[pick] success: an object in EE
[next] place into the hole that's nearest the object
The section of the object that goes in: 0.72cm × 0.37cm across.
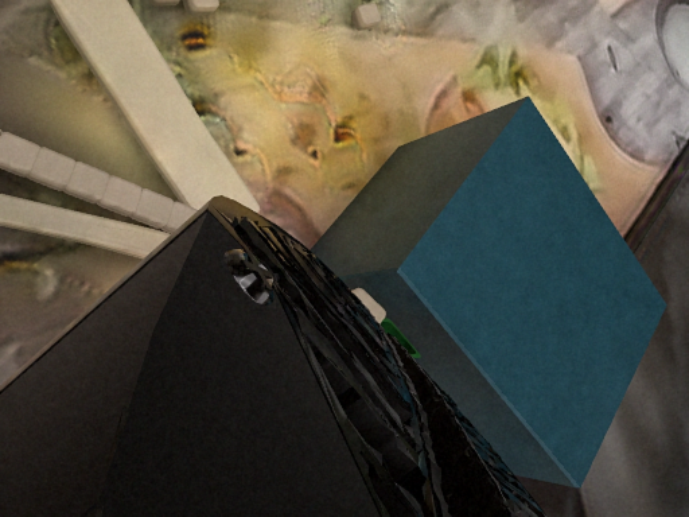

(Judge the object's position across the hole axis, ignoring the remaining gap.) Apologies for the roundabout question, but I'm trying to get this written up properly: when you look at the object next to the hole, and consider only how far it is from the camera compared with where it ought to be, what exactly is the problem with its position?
It's too close to the camera
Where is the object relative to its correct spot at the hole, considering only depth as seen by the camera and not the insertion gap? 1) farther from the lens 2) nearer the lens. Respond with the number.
2
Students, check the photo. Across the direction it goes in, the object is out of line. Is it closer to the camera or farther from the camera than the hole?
Closer
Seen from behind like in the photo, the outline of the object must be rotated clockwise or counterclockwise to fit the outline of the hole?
clockwise
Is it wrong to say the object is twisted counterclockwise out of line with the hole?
No
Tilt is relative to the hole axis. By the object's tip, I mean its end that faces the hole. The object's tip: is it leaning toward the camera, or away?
toward
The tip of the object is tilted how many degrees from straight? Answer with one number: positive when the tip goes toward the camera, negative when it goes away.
+3.3°
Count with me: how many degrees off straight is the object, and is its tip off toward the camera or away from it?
3.3 degrees, toward the camera.
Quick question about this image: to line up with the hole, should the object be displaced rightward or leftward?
It should be displaced rightward.
